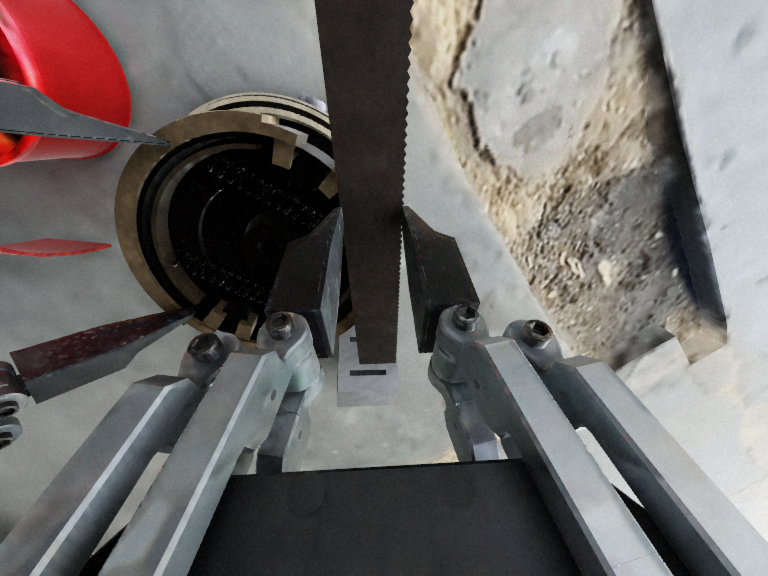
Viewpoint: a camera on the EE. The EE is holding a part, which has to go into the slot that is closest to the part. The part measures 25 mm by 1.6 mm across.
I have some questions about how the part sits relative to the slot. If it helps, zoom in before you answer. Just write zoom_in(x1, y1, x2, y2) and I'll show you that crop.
zoom_in(330, 240, 490, 400)
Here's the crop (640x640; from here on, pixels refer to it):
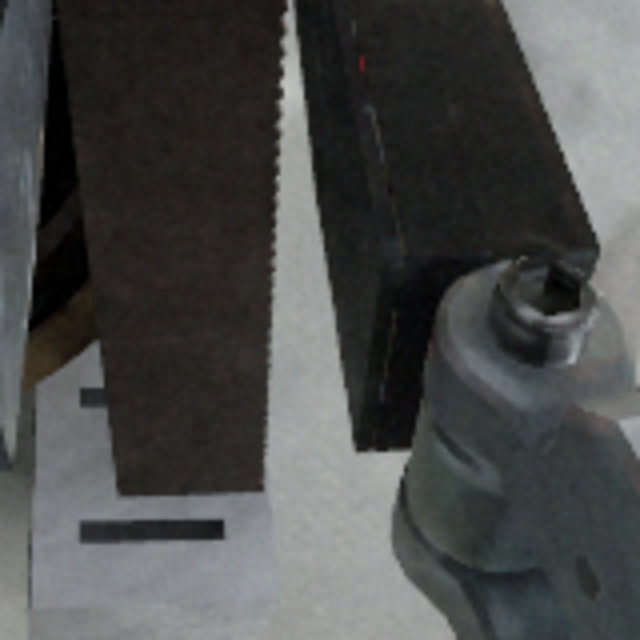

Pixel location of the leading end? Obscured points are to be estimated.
(191, 491)

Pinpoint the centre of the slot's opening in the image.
(152, 530)

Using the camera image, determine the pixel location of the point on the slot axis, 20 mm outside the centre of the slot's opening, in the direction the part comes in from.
(163, 491)

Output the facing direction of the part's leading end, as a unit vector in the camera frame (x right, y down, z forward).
[0.00, 0.73, 0.69]

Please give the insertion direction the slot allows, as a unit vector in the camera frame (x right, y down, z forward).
[-0.14, 0.59, 0.79]

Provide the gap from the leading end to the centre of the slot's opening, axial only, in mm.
23.9

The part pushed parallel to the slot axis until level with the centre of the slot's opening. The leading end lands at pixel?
(176, 538)

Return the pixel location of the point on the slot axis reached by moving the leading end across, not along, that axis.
(165, 482)

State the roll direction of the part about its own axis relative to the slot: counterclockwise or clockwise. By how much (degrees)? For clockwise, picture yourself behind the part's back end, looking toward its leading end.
2 degrees clockwise

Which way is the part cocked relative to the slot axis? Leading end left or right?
Right

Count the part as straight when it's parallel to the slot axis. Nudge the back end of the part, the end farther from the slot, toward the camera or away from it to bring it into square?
Toward the camera

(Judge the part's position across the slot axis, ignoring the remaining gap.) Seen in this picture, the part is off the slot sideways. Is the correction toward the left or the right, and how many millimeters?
Toward the left, 4.6 mm
